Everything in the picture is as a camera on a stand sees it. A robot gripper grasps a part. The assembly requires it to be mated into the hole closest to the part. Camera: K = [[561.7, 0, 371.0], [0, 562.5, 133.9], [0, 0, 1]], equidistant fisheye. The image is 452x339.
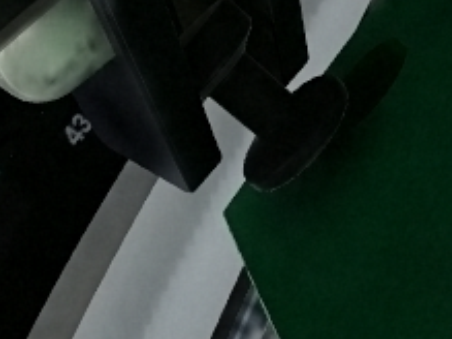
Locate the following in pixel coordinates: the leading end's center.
[301, 137]
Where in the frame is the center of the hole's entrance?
[361, 86]
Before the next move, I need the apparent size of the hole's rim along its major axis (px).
128
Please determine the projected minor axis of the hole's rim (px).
42
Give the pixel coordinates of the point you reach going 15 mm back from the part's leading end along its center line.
[224, 71]
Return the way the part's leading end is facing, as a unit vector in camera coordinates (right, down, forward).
[0.67, 0.61, 0.43]
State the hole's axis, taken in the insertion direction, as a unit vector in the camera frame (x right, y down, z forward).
[0.72, 0.57, 0.39]
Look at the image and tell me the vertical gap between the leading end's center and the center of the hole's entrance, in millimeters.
5
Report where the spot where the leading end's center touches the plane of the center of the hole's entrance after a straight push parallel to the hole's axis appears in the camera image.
[326, 156]
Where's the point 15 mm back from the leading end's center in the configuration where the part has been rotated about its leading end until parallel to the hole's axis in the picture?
[219, 76]
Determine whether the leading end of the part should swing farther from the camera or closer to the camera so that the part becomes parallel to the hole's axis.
closer
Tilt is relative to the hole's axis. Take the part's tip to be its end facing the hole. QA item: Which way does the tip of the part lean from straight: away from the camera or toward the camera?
The tip leans 2° away from the camera.
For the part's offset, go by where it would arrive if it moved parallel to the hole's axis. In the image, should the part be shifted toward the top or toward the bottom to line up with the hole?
Toward the top
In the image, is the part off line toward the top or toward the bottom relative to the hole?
Toward the bottom
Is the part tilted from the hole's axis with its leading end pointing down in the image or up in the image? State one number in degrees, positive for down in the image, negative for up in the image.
4
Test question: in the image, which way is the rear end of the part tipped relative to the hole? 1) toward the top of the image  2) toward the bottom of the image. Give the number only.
1
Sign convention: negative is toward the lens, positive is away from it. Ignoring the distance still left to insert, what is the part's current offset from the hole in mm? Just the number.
-7
